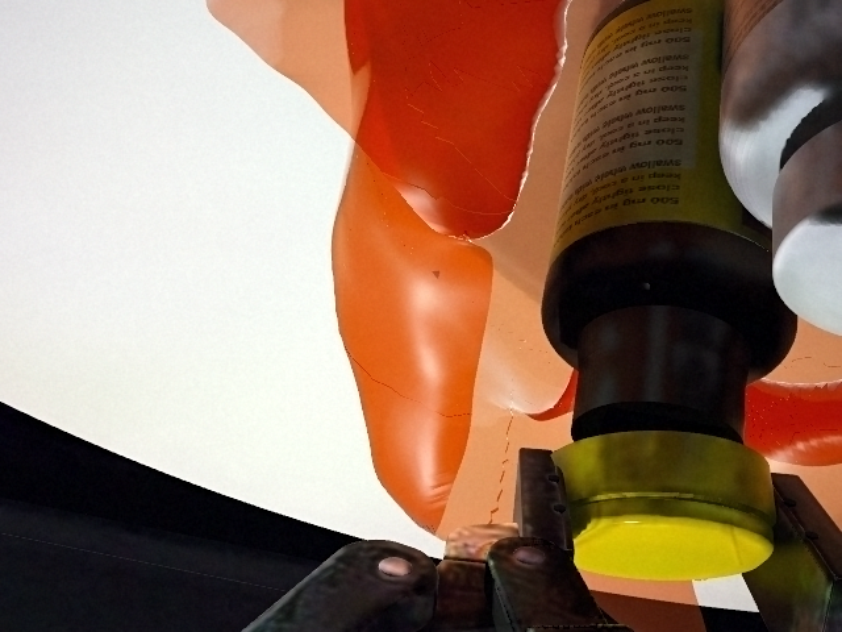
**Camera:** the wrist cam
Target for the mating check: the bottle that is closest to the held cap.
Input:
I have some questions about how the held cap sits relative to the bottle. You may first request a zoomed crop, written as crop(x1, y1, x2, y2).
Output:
crop(480, 292, 820, 632)
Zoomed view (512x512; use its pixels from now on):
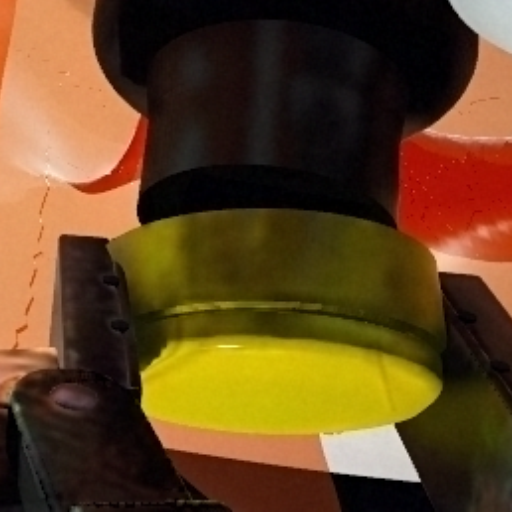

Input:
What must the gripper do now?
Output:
Swing the held cap's back end 6° to the left and 5° toward the viewer, pivoting on its leading end. Then guide it straight on.
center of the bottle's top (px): (264, 226)
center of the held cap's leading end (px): (262, 271)
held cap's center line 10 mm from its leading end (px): (265, 352)
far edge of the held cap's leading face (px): (257, 322)
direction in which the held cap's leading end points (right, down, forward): [0.09, -0.87, 0.48]
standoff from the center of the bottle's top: 6.1 mm
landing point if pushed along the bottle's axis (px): (265, 225)
